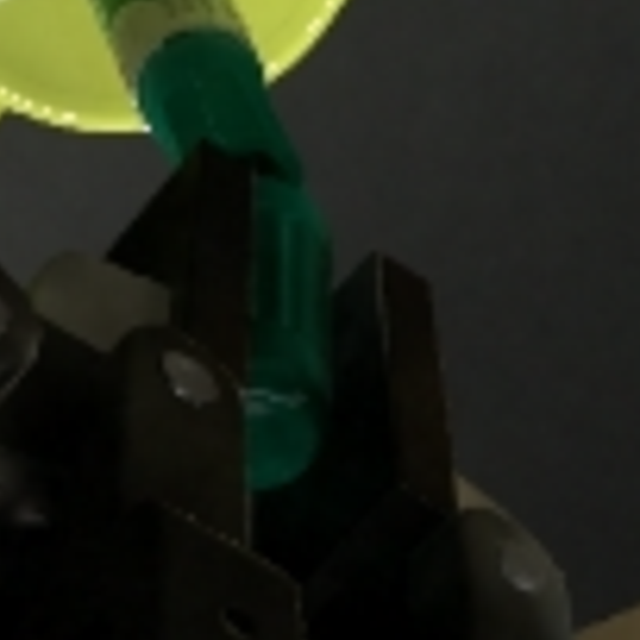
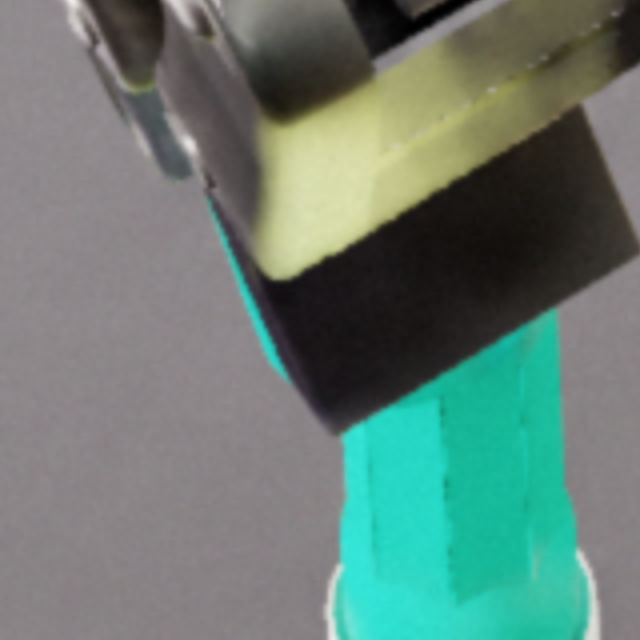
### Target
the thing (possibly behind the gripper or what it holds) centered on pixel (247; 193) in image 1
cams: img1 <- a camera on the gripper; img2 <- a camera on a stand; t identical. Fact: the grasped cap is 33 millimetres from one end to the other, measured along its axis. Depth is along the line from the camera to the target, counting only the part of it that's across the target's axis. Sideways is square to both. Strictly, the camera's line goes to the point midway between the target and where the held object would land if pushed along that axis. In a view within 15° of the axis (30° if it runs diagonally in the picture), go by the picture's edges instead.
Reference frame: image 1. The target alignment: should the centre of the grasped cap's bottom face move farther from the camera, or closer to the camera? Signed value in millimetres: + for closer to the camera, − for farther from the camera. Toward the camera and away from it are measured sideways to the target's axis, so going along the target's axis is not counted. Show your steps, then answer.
Image 1: leading end at (248, 244), target at (247, 193)
Image 2: leading end at (401, 292), target at (445, 302)
Let g be the gap along the axis, d the offset away from image 1's camera, and s the offset to the right in image 1
s ≈ -2.1 mm
In image 1 it looks 4.9 mm out along the axis: 0.45 g + 0.89 d + 0.01 s = 4.9
In image 2 it looks 0.7 mm out along the axis: 0.59 g - 0.8 d - 0.13 s = 0.7
Solving: g = 4.9 mm, d = 3.1 mm
Answer: 3.1
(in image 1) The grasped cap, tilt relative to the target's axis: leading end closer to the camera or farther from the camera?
Closer
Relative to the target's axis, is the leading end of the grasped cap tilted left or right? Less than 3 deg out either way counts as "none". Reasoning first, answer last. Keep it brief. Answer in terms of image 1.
Leading end at (248, 244)
30 mm back along its center line: (249, 418)
If it were straight, that would be at (310, 388)
The difference has a component of 68.2 px left
At about 11.01 px/mm, that's 68.2 / 11.01 = 6.2 mm
Its tail end leans asin(6.2 / 30) = 12° that way, so its leading end points right
Answer: Right
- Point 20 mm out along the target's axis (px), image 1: (286, 277)
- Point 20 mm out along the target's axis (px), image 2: (434, 97)
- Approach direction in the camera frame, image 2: [0.05, 0.63, 0.78]
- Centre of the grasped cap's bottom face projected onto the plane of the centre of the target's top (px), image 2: (404, 341)
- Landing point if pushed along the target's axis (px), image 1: (240, 224)
